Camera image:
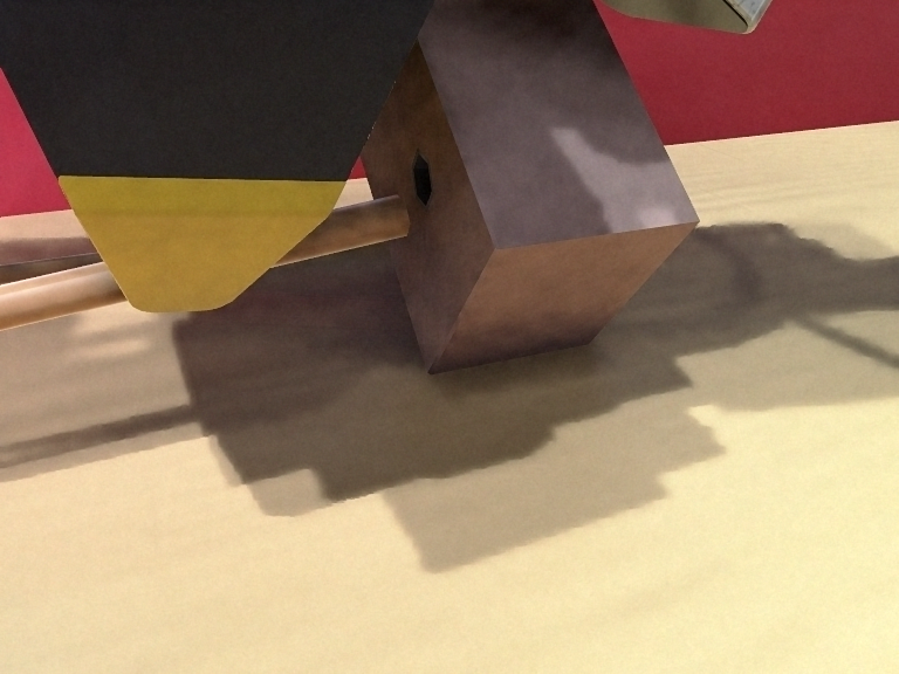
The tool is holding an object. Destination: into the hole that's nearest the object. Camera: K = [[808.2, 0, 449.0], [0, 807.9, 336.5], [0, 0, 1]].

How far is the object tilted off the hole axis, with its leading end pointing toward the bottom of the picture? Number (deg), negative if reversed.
-6
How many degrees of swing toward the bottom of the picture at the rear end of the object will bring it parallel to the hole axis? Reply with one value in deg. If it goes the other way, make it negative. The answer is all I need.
-6
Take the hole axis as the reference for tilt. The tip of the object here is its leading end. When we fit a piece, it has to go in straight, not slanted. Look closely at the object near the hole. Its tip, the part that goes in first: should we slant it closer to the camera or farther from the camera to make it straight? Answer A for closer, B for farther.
A
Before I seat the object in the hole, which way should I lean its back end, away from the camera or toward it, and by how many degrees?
Away from the camera, by 2 degrees.
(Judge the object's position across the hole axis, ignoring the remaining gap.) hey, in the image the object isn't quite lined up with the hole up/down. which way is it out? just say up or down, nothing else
down
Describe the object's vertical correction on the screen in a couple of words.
Move it up
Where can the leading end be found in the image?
(401, 215)
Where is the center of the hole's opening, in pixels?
(422, 180)
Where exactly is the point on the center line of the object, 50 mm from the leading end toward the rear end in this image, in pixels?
(121, 280)
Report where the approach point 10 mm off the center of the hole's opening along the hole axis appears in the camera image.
(371, 185)
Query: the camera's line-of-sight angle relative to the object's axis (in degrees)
71 degrees
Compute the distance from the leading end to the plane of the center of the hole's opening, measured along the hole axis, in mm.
4.9 mm
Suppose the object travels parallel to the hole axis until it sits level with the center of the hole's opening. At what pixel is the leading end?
(426, 212)
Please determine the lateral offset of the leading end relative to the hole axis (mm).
6.0 mm
